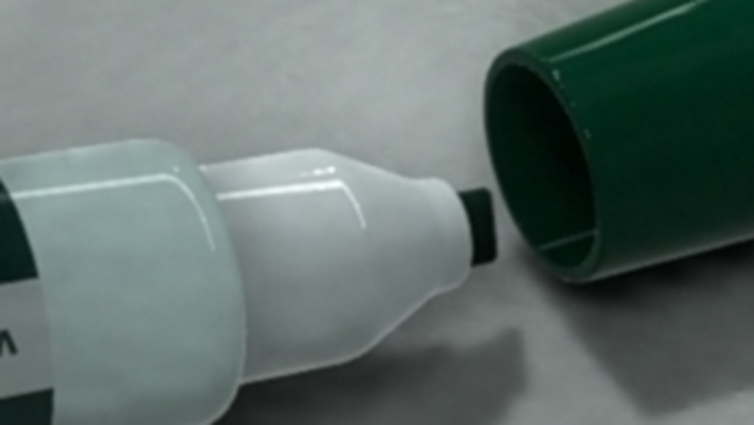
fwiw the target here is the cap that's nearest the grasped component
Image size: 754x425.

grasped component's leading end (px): (503, 219)
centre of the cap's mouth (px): (540, 166)
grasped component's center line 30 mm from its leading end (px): (52, 303)
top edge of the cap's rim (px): (506, 65)
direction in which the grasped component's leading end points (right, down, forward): [0.90, -0.15, 0.40]
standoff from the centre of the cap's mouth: 3.1 mm
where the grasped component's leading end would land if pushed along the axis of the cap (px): (546, 205)
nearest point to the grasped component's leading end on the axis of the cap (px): (497, 180)
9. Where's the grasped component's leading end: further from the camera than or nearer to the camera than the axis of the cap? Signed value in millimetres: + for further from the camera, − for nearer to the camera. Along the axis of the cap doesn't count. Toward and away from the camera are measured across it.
1.0
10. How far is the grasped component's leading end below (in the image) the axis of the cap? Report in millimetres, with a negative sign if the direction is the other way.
2.4
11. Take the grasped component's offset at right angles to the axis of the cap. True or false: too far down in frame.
True
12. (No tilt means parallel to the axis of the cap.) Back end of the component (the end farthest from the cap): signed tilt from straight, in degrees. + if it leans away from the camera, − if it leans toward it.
-6°
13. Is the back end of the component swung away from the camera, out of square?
No
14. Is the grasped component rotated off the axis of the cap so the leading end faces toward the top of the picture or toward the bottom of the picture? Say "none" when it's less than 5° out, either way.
down
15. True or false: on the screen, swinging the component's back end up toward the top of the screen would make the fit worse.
True
